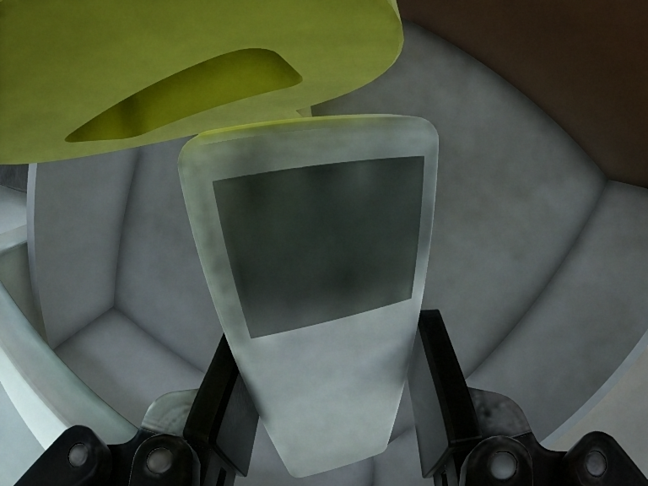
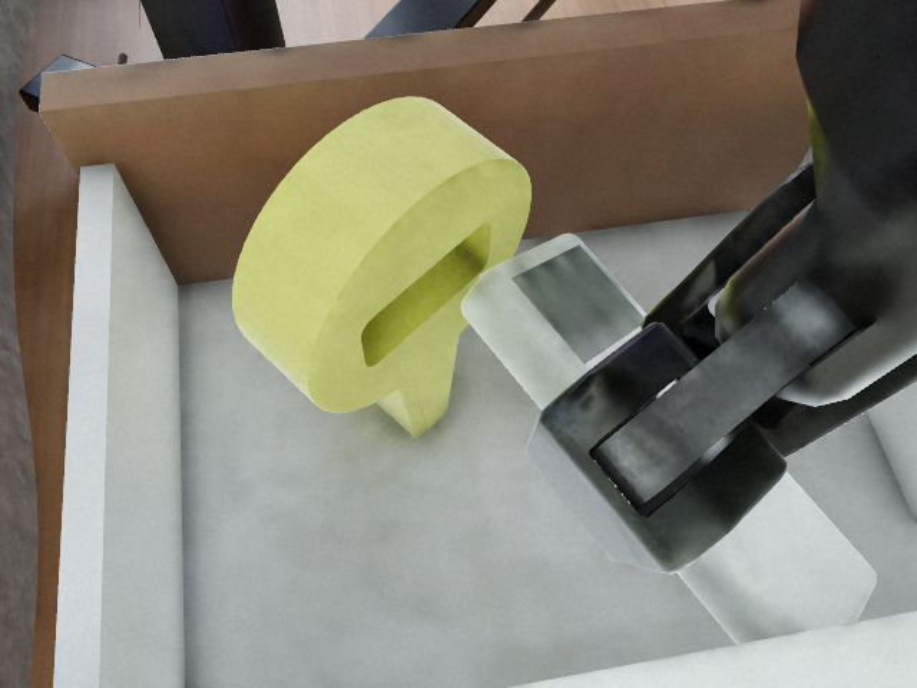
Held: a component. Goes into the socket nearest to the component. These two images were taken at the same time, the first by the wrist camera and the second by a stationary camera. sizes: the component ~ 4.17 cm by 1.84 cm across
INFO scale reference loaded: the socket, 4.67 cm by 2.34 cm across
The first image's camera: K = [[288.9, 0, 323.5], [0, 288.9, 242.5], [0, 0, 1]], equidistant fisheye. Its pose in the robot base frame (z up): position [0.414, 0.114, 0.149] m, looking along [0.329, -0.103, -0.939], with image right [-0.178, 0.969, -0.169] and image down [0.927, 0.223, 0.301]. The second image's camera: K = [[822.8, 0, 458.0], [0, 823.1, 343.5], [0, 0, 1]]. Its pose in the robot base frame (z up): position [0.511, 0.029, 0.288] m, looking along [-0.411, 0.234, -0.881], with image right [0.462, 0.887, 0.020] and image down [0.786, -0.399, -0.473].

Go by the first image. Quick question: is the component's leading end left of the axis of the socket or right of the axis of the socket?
right
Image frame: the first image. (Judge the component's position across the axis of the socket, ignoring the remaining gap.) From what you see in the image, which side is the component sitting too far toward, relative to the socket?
The right
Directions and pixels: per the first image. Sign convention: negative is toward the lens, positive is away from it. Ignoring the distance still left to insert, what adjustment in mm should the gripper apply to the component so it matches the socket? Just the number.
7.3
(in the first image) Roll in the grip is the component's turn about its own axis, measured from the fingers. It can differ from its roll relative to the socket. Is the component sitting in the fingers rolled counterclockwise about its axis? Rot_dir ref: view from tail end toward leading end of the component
no
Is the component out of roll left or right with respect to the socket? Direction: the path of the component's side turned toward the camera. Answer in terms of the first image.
right
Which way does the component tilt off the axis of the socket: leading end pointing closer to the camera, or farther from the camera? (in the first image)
closer
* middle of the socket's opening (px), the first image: [170, 105]
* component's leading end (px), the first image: [309, 118]
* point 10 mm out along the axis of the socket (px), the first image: [177, 157]
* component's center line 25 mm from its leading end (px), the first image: [319, 253]
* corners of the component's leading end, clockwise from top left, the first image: [175, 141], [193, 132], [392, 113], [441, 118]
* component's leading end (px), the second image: [514, 265]
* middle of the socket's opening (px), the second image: [429, 294]
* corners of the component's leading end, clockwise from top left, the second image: [483, 267], [570, 227], [540, 263], [453, 306]
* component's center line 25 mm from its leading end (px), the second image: [574, 335]
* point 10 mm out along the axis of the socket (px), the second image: [457, 318]
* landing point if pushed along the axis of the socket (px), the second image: [491, 247]
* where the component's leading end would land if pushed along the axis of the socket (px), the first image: [302, 71]
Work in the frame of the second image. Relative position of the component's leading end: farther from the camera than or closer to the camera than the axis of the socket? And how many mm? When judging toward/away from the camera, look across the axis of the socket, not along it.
13.8 mm farther
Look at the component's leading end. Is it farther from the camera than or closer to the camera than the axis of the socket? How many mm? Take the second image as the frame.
13.8 mm farther
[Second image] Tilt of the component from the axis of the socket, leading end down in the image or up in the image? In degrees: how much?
10.3 deg up
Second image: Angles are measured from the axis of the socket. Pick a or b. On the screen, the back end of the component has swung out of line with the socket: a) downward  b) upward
a
